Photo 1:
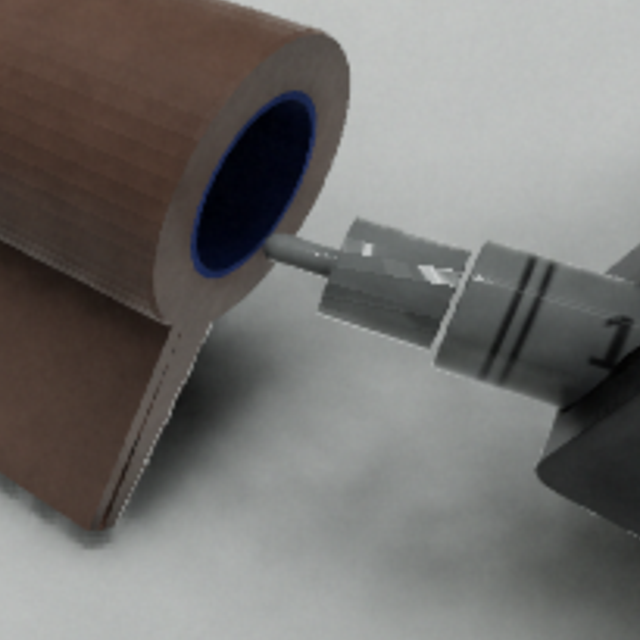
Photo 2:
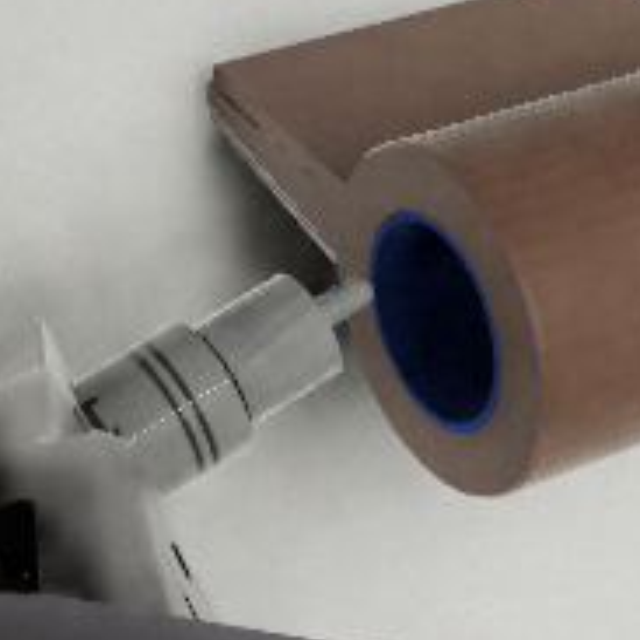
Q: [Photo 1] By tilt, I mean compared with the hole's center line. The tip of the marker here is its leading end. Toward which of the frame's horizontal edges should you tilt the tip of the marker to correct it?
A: Toward the top edge

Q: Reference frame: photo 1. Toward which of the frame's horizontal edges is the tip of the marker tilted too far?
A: Toward the bottom edge

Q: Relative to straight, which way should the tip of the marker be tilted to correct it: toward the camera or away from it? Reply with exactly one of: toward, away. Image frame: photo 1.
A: away

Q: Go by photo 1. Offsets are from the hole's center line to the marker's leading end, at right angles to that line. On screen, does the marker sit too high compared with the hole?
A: No

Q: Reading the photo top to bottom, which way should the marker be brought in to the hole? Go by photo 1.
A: Toward the top

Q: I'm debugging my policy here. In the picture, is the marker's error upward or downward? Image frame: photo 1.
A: Downward

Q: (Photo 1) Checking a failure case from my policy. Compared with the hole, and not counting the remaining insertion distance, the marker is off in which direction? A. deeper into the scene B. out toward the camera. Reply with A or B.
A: B

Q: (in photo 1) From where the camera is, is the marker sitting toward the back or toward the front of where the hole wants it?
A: front
